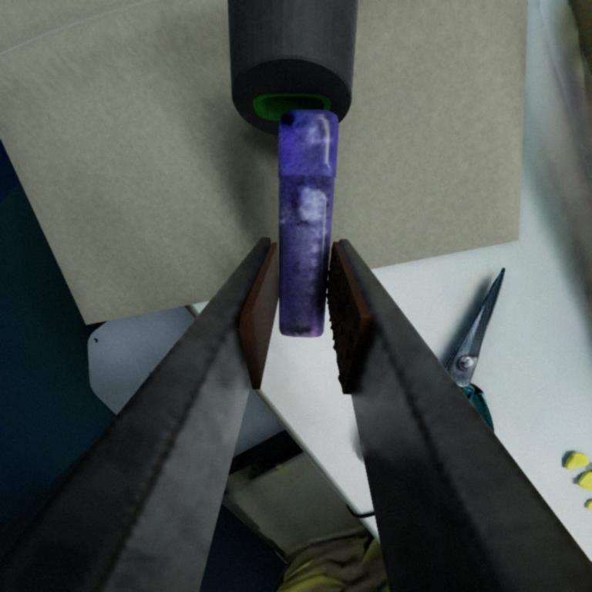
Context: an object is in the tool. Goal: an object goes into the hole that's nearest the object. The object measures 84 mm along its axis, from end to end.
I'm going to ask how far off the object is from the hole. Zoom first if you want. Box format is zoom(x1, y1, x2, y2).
zoom(110, 10, 470, 370)
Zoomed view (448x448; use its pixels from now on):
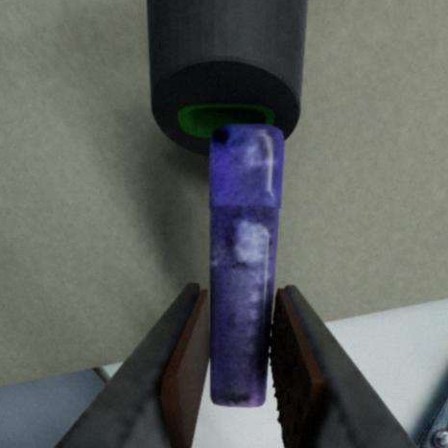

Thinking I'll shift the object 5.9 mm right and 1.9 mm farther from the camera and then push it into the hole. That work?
No. That move goes the wrong way. Tilt the object's tail end 5° closer to the camera, pivoting on its leading end. Move the object 5.9 mm left and 1.9 mm farther from the camera. Then push it straight in.

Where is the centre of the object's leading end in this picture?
[247, 131]

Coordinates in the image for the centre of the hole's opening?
[226, 122]

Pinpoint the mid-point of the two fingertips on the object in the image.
[240, 323]

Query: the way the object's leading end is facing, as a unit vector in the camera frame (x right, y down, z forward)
[0.02, -0.95, -0.32]

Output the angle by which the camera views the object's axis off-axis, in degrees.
68°

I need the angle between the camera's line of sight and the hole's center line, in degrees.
61°

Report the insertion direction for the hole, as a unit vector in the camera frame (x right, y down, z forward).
[0.02, -0.97, -0.23]

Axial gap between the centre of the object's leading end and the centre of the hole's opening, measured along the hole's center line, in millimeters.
3.1 mm

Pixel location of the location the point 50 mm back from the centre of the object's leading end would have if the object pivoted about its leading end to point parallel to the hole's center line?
[241, 314]

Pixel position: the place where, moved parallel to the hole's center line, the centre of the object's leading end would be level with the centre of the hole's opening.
[247, 118]
